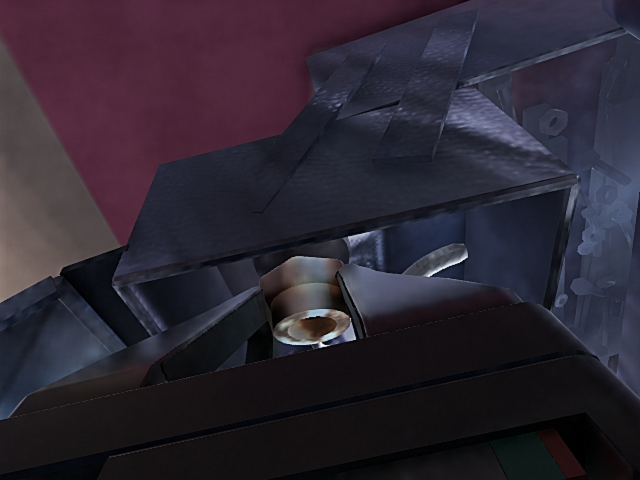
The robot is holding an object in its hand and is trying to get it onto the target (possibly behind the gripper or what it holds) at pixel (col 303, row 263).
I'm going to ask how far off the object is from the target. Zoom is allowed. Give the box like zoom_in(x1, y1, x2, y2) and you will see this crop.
zoom_in(250, 230, 410, 390)
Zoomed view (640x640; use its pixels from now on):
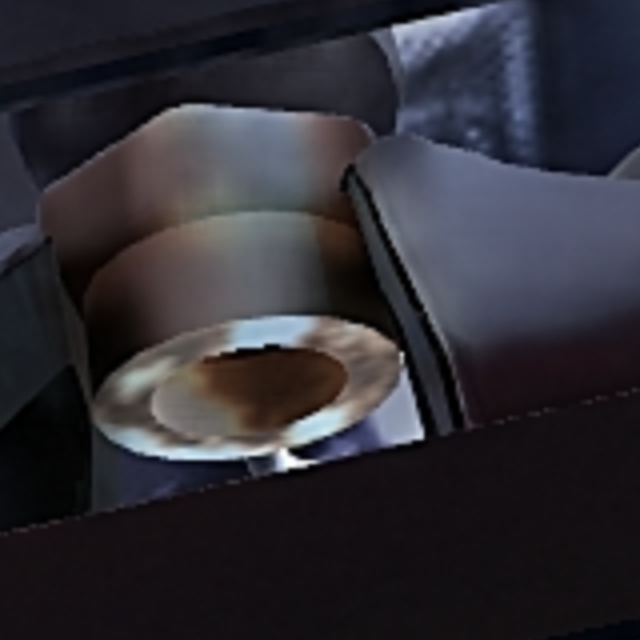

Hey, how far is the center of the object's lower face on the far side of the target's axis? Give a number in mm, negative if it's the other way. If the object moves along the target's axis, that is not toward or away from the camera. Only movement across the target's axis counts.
0.4

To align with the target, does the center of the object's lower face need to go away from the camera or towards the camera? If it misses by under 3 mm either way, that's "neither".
neither

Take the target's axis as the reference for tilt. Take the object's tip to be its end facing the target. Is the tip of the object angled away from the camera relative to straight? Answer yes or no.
no

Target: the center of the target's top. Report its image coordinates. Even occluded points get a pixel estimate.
(212, 133)

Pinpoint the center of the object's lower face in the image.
(218, 199)

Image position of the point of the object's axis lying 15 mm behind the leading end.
(247, 380)

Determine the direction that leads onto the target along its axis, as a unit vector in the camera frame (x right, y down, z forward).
[-0.10, -0.62, 0.78]

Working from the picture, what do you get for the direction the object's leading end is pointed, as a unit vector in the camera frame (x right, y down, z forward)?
[-0.16, -0.79, 0.59]

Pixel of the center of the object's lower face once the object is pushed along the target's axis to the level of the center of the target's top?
(211, 137)
